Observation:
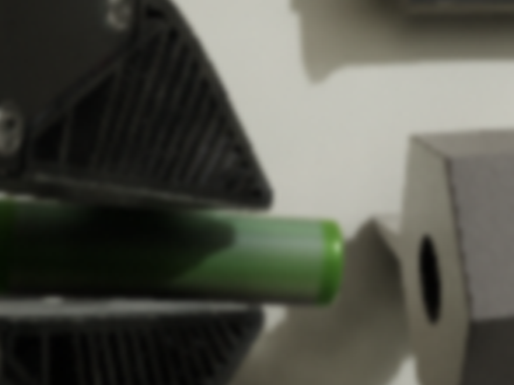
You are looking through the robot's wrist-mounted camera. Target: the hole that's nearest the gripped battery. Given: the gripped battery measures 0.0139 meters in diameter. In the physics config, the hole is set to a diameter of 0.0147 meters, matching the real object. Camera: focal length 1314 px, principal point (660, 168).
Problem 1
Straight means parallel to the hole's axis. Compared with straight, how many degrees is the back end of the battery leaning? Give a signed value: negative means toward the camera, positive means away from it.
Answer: -4°

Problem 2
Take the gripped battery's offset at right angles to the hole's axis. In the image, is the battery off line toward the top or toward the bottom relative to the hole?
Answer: Toward the top

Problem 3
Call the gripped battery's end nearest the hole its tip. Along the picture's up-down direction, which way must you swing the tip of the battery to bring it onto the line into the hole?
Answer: Upward

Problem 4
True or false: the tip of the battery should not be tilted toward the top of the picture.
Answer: False

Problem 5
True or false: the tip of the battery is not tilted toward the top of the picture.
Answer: True
